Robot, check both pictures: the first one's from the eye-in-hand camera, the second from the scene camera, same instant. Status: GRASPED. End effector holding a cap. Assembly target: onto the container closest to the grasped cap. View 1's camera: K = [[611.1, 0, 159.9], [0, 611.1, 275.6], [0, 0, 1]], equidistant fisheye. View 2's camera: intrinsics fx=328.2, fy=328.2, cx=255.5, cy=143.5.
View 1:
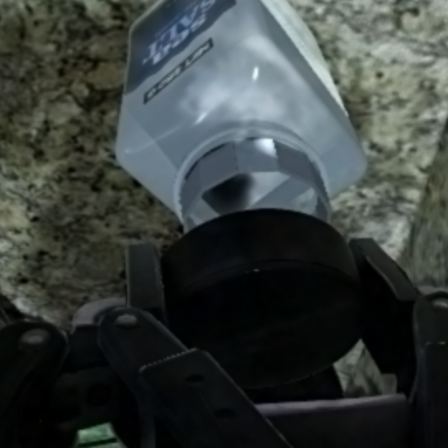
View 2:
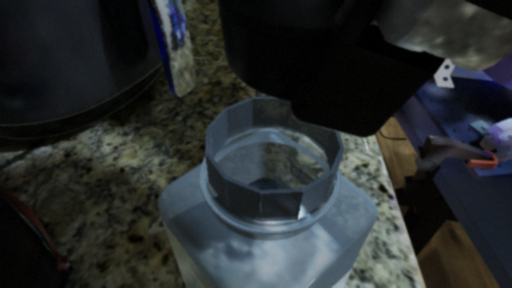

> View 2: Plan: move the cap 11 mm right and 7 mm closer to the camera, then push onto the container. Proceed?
No. That move goes the wrong way. Swing the cap's tail end 5° right and 4° farther from the camera, pivoting on its leading end. Shift the cap 11 mm left and 7 mm closer to the camera. Then push it straight on.

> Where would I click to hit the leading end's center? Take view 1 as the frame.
(254, 279)

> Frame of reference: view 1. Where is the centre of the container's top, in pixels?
(258, 229)

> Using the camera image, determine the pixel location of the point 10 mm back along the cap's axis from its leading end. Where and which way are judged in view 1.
(259, 309)

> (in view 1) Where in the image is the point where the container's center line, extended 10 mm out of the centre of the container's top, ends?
(261, 250)

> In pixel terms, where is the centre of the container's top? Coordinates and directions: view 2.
(273, 138)

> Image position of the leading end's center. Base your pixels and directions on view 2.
(319, 42)

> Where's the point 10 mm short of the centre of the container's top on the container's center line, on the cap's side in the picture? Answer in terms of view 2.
(274, 116)

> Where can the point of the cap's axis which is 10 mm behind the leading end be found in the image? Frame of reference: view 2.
(321, 9)

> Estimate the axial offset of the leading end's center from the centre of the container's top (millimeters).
34

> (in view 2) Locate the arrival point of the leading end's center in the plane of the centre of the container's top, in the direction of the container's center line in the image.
(305, 128)

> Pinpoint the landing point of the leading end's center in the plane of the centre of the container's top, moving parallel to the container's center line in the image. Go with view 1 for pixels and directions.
(243, 200)

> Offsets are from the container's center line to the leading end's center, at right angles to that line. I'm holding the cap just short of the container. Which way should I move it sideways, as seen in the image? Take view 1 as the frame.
Right.

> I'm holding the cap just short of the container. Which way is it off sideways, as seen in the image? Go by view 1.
Left.
